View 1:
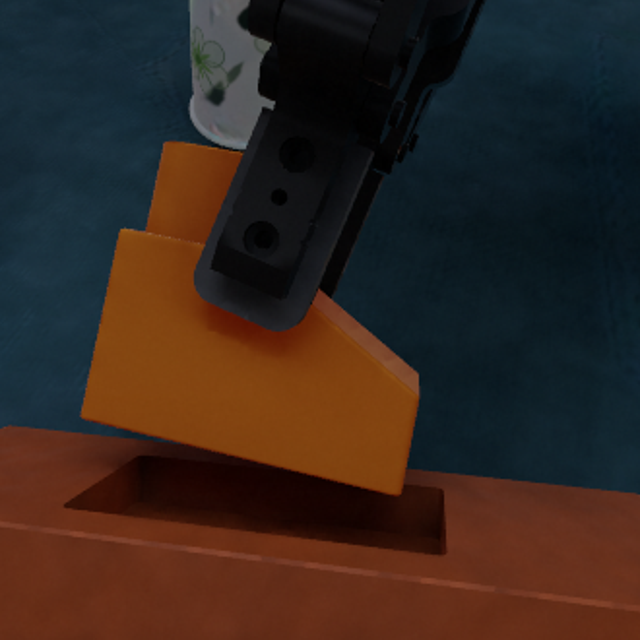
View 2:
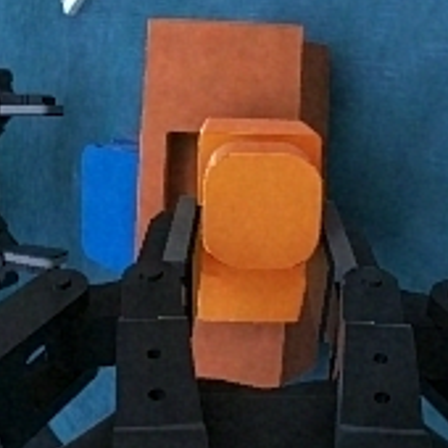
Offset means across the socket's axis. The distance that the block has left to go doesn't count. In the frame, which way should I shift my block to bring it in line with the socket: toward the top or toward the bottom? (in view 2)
bottom

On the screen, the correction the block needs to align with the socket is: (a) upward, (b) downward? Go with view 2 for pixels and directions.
(b) downward

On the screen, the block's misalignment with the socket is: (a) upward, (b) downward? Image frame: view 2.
(a) upward

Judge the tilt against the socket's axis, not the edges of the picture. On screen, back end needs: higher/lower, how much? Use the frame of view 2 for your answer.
Higher, 8°

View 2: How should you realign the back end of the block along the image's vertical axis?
Tilt it up

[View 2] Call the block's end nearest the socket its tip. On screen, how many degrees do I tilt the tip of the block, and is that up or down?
8°, down

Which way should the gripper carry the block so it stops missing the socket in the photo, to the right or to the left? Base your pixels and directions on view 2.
It should carry it to the left.

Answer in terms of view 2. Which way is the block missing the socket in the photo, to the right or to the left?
It's missing it to the right.

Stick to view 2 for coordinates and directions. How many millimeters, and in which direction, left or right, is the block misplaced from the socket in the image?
14 mm, right
